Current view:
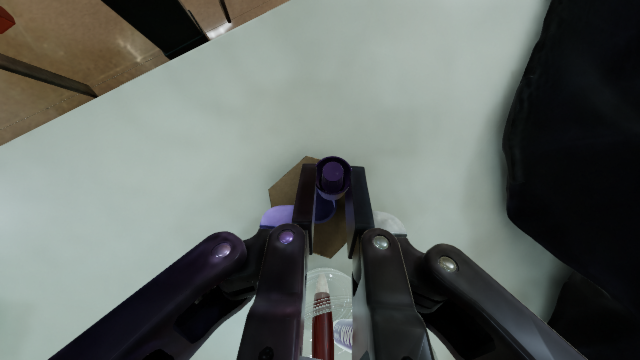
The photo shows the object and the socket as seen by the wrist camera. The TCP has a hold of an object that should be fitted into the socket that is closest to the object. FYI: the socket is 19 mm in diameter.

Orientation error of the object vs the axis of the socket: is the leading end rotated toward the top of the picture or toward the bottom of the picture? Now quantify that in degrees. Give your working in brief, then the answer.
Leading end at [331, 186]
20 mm back along its center line: [332, 176]
If it were straight, that would be at [332, 177]
The difference has a component of 0.5 px toward the top of the picture
At about 2.05 px/mm, that's 0.5 / 2.05 = 0.2 mm
Its rear end leans asin(0.2 / 20) = 1° that way, so its leading end points toward the bottom of the picture
=> down, 1 degree
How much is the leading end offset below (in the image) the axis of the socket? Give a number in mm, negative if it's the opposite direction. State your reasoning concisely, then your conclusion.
Leading end at [331, 186], socket at [317, 203]
Gap along the axis ≈ 1.4 mm
Pushed straight in, it lands at [331, 187]
Its miss has a component of 16.3 px toward the top of the picture
Scale that way ≈ 1.76 px/mm
Offset = 16.3 / 1.76 = 9.3 mm
=> -9.3
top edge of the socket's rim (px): [317, 187]
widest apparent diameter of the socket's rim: 34 px
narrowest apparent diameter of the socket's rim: 34 px
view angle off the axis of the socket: 9 degrees
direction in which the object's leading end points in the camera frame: [0.04, 0.27, 0.96]
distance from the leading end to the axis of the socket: 12.3 mm
